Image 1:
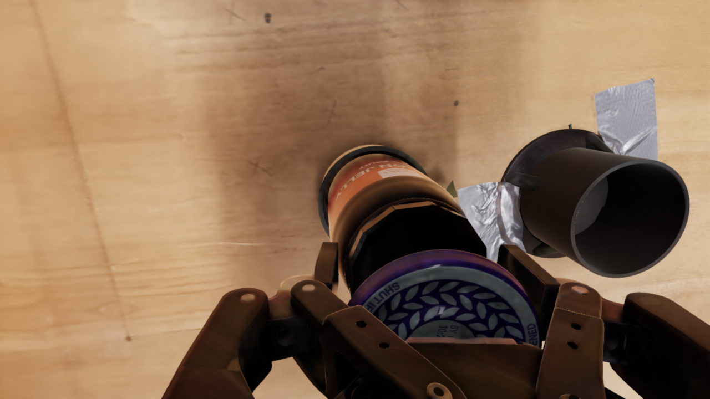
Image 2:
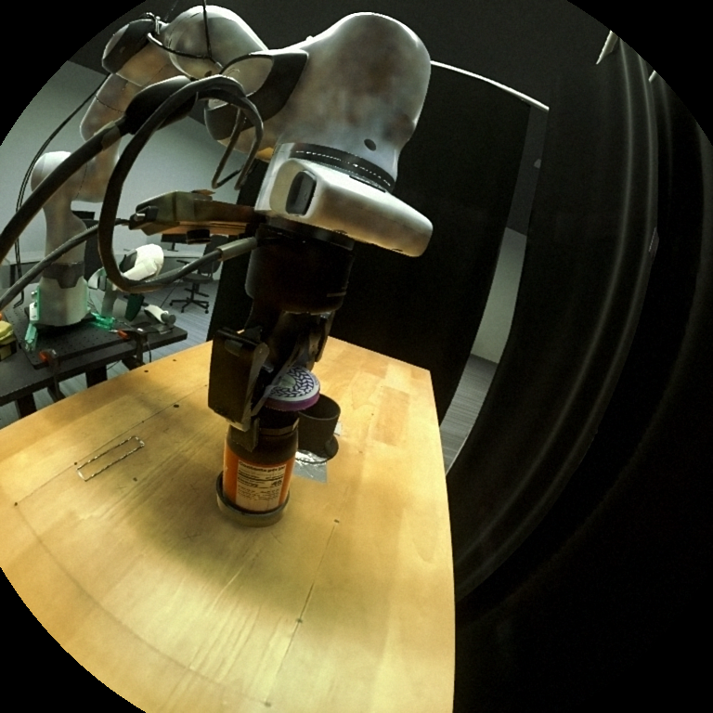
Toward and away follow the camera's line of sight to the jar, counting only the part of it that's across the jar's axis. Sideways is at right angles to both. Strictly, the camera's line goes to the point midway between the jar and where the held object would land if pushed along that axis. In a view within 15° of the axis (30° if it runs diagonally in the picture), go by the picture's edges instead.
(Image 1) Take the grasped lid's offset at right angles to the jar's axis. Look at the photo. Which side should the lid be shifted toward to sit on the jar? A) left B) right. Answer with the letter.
B
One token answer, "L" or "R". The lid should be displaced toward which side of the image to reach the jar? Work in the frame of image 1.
R
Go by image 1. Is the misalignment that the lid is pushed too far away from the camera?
Yes
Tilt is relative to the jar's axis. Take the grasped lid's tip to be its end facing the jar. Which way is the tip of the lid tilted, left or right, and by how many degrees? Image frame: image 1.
Right, 5.8 degrees
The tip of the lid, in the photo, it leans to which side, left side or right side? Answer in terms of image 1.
right
